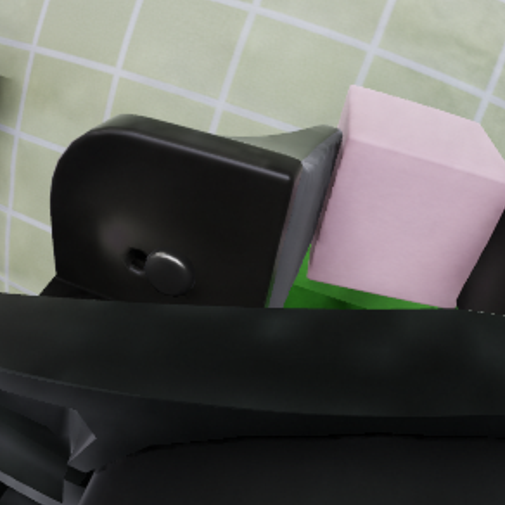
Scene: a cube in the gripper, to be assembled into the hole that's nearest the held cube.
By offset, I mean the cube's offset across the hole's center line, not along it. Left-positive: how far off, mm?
-3.6 mm
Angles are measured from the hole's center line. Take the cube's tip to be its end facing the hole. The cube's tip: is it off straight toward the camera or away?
Away, by 15°.
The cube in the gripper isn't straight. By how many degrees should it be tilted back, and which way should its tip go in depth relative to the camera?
15°, tip toward the camera
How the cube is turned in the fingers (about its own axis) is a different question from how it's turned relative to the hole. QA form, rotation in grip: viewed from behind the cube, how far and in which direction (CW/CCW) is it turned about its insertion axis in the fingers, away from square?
6° CCW
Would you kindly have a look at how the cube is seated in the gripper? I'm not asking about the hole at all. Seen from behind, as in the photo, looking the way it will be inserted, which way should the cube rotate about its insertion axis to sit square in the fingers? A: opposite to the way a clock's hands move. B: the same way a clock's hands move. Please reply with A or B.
B
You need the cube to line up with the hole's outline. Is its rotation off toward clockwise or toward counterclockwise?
It's off toward counterclockwise.
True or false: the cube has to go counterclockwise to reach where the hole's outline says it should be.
False.
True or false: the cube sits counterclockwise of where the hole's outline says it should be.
True.
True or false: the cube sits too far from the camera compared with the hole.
False
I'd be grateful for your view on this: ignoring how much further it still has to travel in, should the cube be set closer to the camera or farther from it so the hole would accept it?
farther
